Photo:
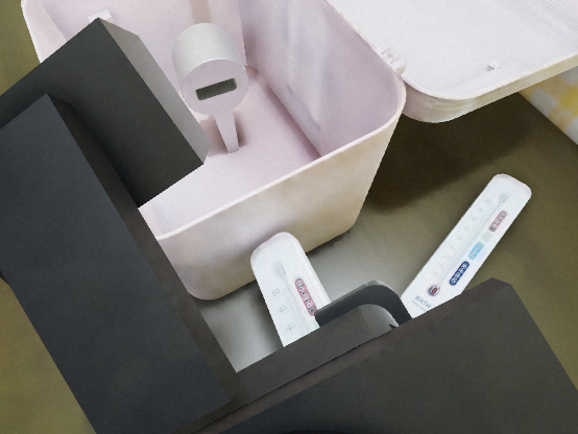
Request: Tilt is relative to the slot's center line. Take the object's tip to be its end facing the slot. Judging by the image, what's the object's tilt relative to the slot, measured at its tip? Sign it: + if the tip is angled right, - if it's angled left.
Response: -5°
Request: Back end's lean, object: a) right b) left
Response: a
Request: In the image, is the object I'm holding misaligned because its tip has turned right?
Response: No
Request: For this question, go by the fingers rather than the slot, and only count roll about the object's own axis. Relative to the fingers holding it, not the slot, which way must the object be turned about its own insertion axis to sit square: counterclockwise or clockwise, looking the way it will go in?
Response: Clockwise
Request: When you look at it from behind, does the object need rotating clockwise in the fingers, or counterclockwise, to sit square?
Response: clockwise
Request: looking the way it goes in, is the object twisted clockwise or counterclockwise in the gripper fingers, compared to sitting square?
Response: counterclockwise
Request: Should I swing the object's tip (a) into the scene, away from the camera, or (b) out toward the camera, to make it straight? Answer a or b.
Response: b
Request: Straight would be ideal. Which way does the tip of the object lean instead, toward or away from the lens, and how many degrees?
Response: Away from the lens, 13°
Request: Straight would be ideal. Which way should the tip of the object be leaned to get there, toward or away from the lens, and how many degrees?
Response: Toward the lens, 13°
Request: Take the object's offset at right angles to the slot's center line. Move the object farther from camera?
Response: No
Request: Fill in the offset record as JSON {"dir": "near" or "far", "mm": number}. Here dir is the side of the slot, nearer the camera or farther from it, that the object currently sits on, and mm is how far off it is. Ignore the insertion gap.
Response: {"dir": "far", "mm": 2}
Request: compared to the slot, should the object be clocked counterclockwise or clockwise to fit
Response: clockwise
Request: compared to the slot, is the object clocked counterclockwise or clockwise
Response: counterclockwise
